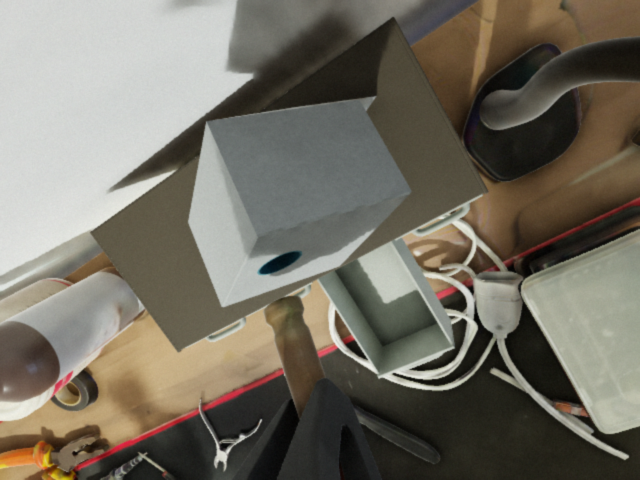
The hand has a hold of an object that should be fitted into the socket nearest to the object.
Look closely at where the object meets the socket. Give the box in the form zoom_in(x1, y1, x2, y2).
zoom_in(120, 180, 360, 420)
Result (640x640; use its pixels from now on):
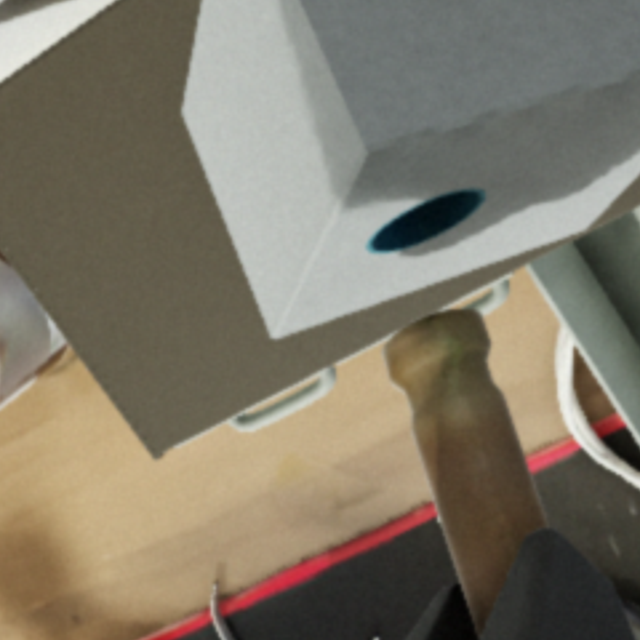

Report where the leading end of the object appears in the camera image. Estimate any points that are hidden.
(429, 327)

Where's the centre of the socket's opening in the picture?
(426, 222)

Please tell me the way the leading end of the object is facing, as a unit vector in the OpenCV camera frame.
[-0.37, -0.83, 0.41]

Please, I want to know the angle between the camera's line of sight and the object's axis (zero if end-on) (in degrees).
71.0

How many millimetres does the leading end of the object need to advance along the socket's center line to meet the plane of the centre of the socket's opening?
11 mm

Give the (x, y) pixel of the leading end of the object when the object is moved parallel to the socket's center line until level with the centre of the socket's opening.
(396, 253)

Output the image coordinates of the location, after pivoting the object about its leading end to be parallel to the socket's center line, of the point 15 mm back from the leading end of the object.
(475, 433)

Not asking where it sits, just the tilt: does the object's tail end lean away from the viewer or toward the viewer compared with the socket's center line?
Toward

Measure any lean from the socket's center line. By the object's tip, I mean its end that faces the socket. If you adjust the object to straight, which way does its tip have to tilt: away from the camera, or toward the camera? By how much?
Toward the camera, 8.3 degrees

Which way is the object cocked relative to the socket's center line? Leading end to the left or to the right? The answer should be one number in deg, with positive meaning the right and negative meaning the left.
2.5

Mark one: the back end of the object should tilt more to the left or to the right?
right

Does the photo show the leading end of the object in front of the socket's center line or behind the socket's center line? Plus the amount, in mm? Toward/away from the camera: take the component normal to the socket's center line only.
8 mm behind

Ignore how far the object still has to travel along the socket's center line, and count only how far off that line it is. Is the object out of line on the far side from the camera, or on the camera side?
On the far side from the camera, 8 mm.

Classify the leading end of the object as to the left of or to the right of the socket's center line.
Left

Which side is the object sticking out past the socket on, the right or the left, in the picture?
left
